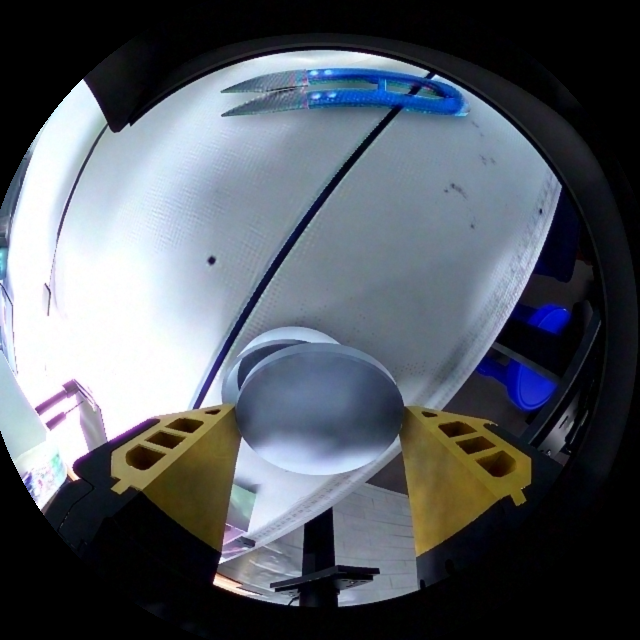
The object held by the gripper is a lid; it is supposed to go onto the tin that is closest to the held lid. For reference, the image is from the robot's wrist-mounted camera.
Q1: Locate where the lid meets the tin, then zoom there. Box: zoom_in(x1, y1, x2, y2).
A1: zoom_in(220, 250, 520, 550)
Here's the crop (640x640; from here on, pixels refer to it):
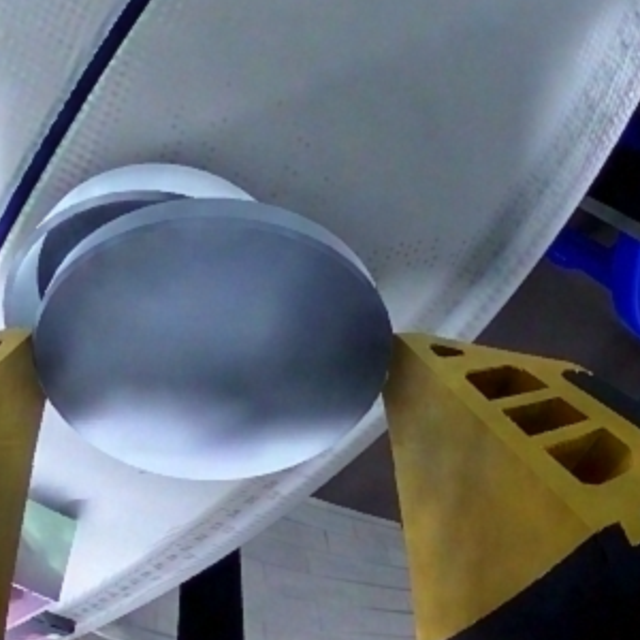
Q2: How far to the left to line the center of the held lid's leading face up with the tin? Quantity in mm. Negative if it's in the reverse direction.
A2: 12.3
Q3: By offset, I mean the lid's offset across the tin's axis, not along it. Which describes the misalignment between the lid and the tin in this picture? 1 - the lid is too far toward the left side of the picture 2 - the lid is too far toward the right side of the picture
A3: 2
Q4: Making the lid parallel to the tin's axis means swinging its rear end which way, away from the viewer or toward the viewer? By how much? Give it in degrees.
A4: 5.3 deg toward
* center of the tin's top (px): (151, 339)
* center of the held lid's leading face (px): (212, 354)
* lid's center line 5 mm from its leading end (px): (212, 372)
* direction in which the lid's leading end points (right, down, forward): [0.00, -0.32, 0.95]
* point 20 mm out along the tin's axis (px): (139, 403)
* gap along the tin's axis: 4.5 mm
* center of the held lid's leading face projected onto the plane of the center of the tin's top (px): (212, 341)
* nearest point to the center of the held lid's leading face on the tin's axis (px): (149, 352)
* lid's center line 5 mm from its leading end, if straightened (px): (212, 370)
